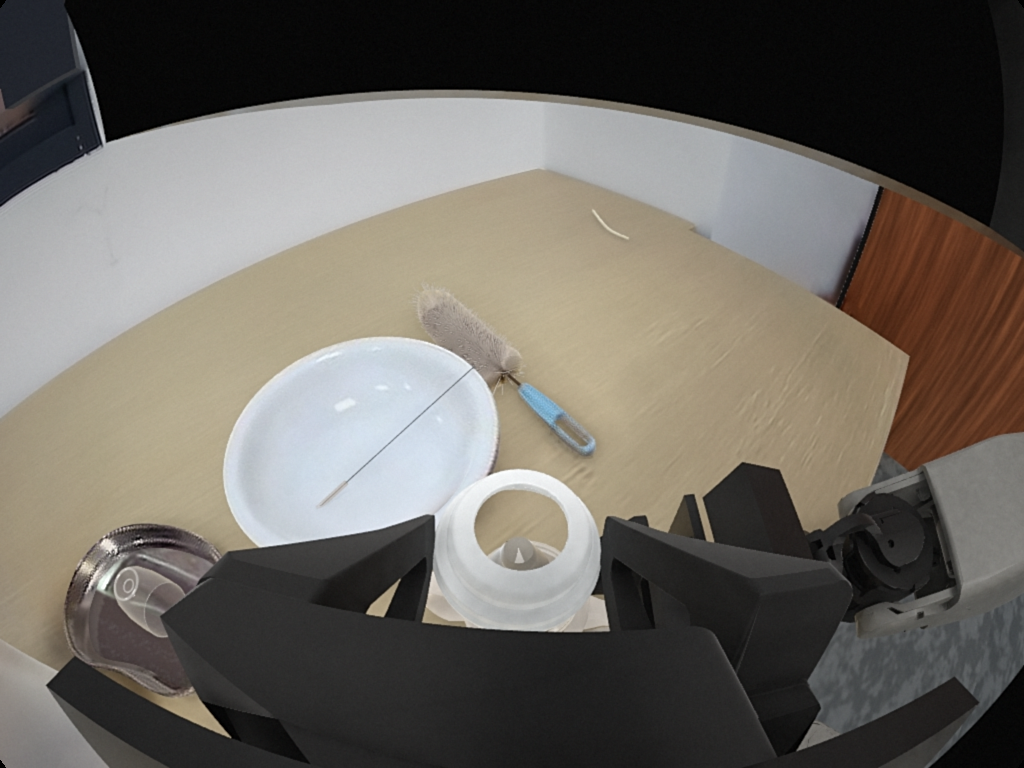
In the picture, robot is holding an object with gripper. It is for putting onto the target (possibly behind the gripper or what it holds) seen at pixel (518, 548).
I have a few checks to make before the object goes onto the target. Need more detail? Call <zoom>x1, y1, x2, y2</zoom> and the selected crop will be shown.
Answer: <zoom>350, 430, 630, 710</zoom>
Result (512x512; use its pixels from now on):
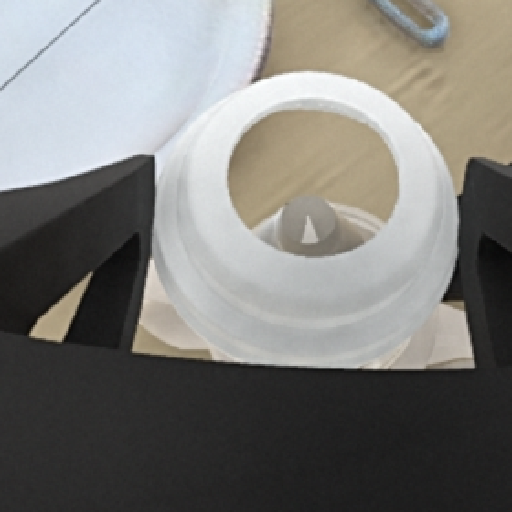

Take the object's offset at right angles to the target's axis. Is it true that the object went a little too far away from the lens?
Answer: No

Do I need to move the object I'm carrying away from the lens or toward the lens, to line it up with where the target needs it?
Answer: I need to move it away from the lens.

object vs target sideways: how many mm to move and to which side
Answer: 0.7 mm, right

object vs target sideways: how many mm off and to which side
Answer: 0.7 mm, left

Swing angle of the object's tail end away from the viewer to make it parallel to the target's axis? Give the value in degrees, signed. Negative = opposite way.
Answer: 4

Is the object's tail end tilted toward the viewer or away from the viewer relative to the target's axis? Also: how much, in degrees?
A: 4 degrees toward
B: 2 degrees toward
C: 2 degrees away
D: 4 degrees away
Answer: A
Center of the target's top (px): [308, 217]
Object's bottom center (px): [304, 227]
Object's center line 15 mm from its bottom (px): [310, 196]
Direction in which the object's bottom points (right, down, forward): [-0.05, 0.66, 0.75]
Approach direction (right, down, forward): [0.02, 0.72, 0.70]
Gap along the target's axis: 3.7 mm
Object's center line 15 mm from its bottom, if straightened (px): [303, 189]
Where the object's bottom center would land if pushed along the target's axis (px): [304, 236]
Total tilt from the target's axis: 6 degrees
